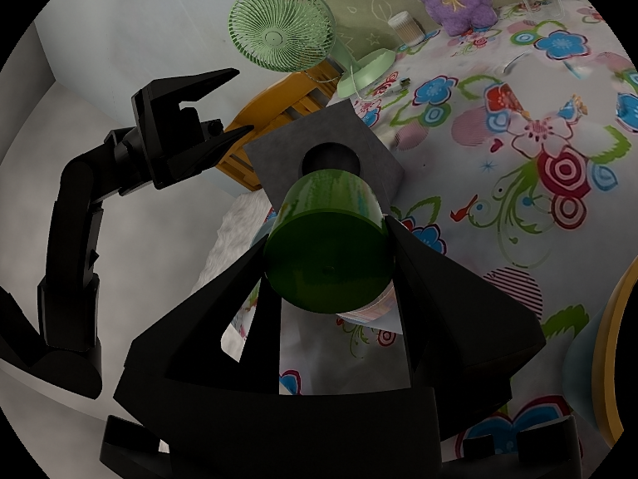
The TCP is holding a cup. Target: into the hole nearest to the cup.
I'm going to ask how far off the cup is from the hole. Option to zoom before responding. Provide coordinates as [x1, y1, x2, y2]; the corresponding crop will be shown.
[250, 110, 470, 330]
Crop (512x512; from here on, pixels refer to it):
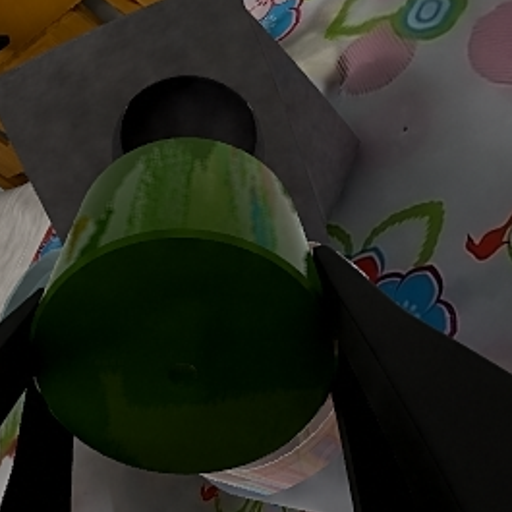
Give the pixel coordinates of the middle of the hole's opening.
(188, 151)
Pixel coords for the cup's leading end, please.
(187, 247)
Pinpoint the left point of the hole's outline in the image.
(111, 151)
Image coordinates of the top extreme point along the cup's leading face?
(189, 137)
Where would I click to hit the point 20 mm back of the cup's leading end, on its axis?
(186, 292)
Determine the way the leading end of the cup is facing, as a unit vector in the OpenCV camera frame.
[0.06, -0.54, 0.84]
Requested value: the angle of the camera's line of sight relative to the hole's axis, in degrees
12
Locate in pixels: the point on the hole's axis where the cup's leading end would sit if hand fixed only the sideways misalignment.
(186, 219)
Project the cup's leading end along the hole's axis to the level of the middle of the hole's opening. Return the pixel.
(188, 170)
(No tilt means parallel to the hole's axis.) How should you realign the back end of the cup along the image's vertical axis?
Tilt it up
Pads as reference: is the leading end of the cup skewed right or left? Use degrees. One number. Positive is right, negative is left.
-1
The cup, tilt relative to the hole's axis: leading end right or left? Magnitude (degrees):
1 degree right
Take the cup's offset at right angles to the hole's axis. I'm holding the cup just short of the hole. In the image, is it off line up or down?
down
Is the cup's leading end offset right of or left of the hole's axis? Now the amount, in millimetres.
0.4 mm right
